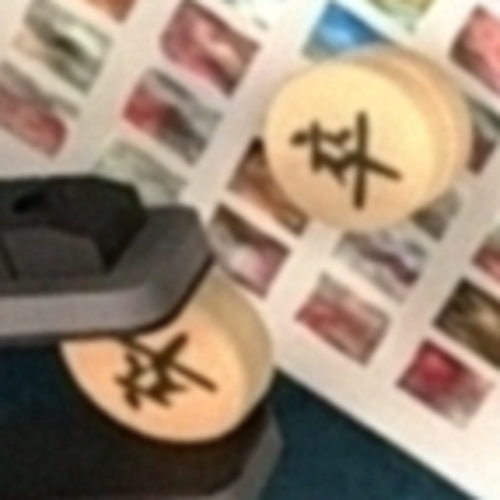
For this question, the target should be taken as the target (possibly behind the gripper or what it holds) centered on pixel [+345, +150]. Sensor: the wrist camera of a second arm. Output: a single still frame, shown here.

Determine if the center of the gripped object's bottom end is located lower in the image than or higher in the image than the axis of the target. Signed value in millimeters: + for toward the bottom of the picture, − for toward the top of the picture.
17.2
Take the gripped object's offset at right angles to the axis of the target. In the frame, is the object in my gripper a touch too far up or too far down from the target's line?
down
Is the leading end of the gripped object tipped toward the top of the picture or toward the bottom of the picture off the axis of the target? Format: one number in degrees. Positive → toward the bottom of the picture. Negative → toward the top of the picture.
-15
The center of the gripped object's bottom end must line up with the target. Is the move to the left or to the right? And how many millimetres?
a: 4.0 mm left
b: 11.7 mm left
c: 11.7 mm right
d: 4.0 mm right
c
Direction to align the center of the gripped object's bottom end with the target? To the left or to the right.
Right
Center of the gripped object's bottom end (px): (188, 327)
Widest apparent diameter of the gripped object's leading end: 201 px
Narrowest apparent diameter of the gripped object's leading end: 132 px
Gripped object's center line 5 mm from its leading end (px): (168, 348)
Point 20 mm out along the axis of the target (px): (290, 182)
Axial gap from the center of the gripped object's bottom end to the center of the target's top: 31.8 mm
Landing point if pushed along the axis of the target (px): (284, 262)
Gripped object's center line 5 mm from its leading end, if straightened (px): (170, 339)
